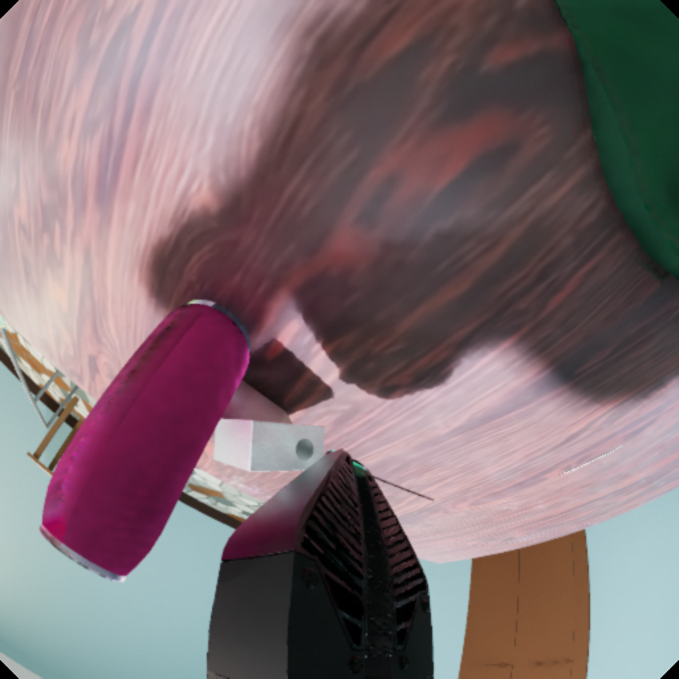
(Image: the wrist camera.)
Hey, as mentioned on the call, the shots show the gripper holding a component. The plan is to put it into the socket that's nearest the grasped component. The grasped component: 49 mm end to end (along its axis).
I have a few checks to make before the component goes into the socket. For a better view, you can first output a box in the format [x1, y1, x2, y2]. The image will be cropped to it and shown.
[280, 390, 440, 550]
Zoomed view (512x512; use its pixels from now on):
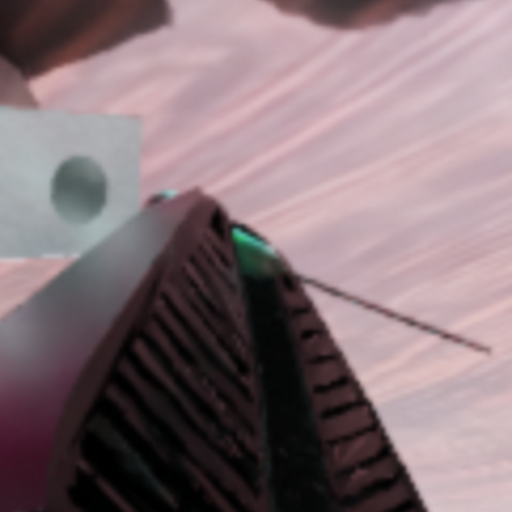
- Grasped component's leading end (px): (161, 216)
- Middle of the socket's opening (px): (79, 190)
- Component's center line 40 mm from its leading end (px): (410, 323)
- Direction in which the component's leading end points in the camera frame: [-0.58, 0.03, 0.81]
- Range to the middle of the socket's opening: 13.0 cm
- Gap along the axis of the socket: 10 mm
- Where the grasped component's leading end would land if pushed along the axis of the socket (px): (109, 210)
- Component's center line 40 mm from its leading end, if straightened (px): (448, 241)
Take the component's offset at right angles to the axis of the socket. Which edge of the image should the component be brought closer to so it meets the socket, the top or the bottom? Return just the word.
top
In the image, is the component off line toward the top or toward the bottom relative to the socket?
Toward the bottom
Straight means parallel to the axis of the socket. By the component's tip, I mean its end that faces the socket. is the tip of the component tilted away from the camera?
yes
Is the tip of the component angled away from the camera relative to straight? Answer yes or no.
yes
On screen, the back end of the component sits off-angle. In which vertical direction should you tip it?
Up
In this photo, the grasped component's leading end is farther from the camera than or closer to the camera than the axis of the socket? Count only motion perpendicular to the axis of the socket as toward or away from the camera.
Farther
